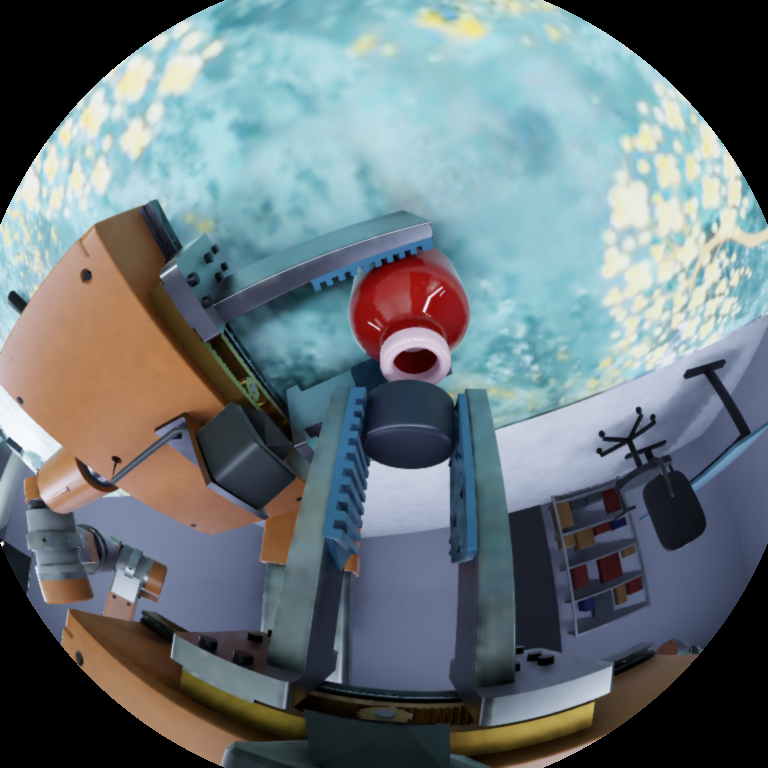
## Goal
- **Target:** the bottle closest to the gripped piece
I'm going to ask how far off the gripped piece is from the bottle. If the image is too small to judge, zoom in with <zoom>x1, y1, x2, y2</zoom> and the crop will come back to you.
<zoom>310, 250, 520, 460</zoom>
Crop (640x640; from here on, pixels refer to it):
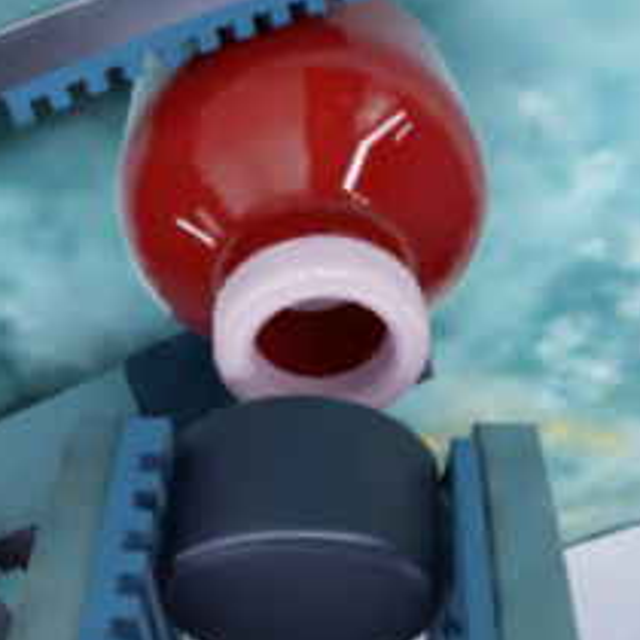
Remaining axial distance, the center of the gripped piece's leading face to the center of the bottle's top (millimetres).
11.2 mm
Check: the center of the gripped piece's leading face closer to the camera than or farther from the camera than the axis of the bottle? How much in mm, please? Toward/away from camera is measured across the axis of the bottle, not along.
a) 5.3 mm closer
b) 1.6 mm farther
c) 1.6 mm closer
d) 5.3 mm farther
d
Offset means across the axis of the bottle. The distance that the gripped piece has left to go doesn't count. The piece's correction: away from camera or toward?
Toward the camera.
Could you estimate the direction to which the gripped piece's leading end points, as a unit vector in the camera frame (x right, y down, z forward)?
[0.09, -0.76, 0.65]
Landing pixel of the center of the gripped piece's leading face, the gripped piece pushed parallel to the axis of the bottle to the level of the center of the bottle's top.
(297, 397)
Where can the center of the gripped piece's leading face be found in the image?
(303, 483)
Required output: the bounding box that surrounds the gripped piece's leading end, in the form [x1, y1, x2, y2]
[169, 392, 439, 553]
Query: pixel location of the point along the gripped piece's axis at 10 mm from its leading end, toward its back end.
(299, 574)
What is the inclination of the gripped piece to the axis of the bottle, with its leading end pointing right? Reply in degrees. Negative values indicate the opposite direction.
5.7
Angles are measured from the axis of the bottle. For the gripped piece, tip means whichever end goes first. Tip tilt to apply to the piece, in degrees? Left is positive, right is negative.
+5.7°
